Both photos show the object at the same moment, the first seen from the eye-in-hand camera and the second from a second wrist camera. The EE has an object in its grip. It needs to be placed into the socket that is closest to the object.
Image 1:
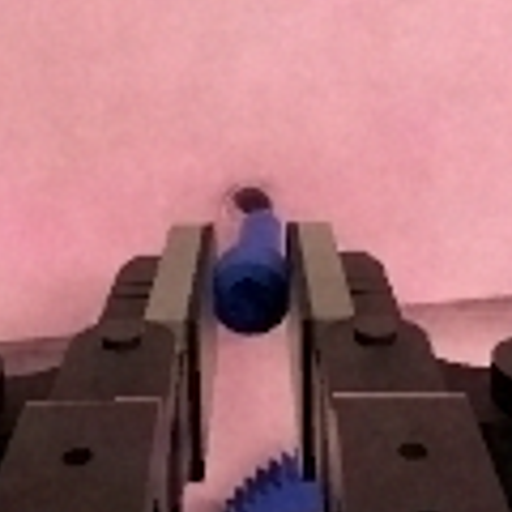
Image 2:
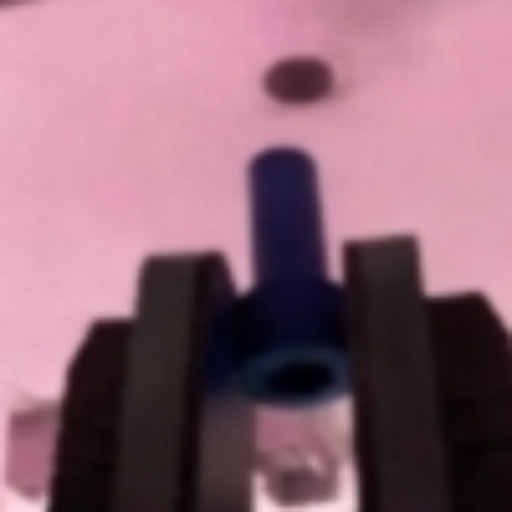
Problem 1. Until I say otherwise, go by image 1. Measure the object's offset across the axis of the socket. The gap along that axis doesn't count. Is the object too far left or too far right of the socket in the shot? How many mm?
Right, 2.7 mm

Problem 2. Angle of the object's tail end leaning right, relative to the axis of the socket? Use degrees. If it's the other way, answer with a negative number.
-2

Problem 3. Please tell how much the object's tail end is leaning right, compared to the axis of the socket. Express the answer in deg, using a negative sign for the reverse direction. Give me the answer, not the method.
-2

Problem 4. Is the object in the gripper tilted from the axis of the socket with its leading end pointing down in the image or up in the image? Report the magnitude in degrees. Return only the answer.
Up, 7 deg

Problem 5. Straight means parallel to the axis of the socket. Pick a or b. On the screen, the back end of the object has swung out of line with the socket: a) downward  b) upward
a

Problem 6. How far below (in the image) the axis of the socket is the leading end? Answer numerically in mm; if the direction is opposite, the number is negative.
0.5

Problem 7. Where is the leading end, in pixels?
[261, 230]

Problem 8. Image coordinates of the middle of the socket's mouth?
[249, 209]

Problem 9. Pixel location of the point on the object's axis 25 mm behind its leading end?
[250, 294]

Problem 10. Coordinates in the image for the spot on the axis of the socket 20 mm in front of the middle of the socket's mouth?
[243, 239]

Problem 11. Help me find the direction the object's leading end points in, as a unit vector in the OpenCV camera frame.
[0.06, -0.27, 0.96]

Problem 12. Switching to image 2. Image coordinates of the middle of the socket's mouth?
[299, 82]

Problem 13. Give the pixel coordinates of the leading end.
[281, 167]

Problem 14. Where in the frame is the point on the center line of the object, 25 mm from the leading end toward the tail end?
[299, 364]

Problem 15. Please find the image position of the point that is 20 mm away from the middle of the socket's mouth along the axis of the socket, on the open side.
[311, 227]

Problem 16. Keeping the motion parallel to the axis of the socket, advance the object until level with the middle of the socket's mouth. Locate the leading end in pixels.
[276, 82]

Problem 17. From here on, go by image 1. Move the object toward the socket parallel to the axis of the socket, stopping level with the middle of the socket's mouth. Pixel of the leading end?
[263, 212]

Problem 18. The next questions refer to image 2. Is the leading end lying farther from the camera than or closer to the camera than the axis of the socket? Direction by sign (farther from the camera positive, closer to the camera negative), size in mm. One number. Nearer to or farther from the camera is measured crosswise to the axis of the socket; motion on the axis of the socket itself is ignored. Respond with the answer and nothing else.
-0.3
